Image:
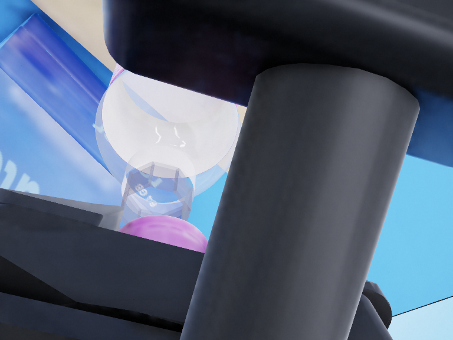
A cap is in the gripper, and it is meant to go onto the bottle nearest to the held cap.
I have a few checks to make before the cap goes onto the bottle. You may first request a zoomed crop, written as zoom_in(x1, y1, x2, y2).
zoom_in(80, 130, 270, 320)
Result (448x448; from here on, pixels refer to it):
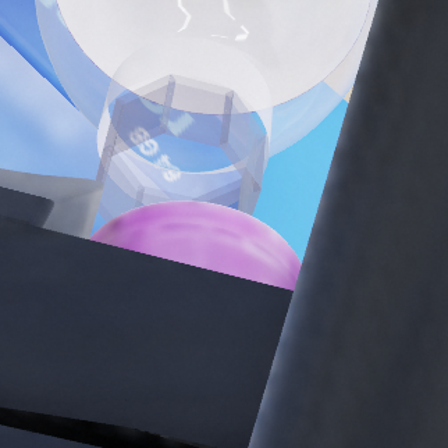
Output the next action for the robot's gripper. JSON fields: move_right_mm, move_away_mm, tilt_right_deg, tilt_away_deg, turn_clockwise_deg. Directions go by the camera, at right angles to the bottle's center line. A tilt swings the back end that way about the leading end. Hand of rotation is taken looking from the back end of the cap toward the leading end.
{"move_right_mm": -4.0, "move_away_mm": 2.2, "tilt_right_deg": 0, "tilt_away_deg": -3, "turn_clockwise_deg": 0}
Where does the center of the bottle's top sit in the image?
(175, 195)
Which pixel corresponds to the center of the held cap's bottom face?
(191, 286)
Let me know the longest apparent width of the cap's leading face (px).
233 px
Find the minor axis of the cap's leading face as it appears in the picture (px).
164 px
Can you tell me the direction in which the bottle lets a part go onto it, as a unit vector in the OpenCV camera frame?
[-0.01, -0.56, 0.83]
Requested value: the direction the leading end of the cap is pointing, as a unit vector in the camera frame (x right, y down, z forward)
[0.00, -0.60, 0.80]
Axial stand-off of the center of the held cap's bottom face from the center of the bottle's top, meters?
0.0207 m
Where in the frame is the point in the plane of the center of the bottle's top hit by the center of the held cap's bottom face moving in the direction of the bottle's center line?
(204, 187)
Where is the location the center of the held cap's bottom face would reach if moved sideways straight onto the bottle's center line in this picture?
(159, 294)
